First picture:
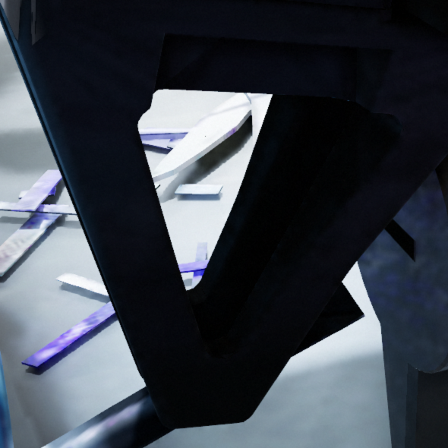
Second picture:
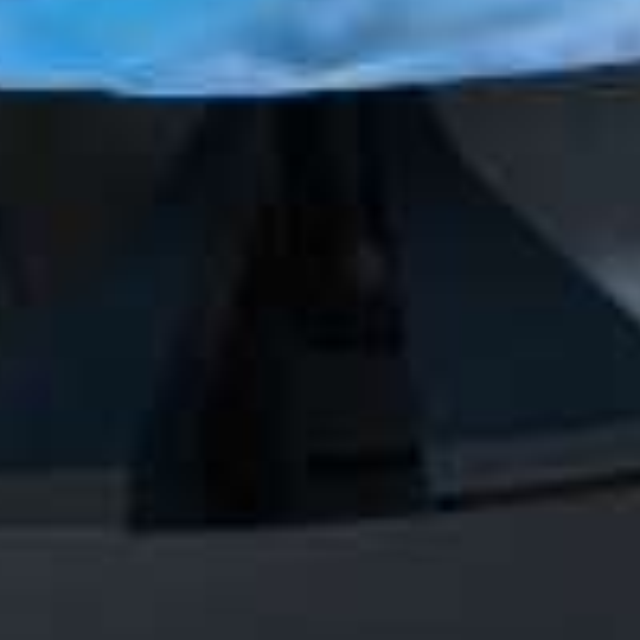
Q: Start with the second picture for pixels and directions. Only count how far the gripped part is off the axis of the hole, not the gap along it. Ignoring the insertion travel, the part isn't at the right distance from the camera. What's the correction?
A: Bring it closer to the camera.

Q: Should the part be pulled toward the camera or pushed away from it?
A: pulled

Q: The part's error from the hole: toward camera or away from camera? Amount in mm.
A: Away from camera, 10.3 mm.

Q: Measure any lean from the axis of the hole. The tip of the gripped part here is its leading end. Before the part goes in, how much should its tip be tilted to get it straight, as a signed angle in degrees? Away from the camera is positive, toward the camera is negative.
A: +20°

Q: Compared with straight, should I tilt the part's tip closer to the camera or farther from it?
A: Farther from the camera.

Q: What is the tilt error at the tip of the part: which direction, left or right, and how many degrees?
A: Left, 2°

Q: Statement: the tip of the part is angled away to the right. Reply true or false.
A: false

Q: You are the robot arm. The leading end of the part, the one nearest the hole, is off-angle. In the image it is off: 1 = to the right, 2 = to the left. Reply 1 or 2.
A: 2
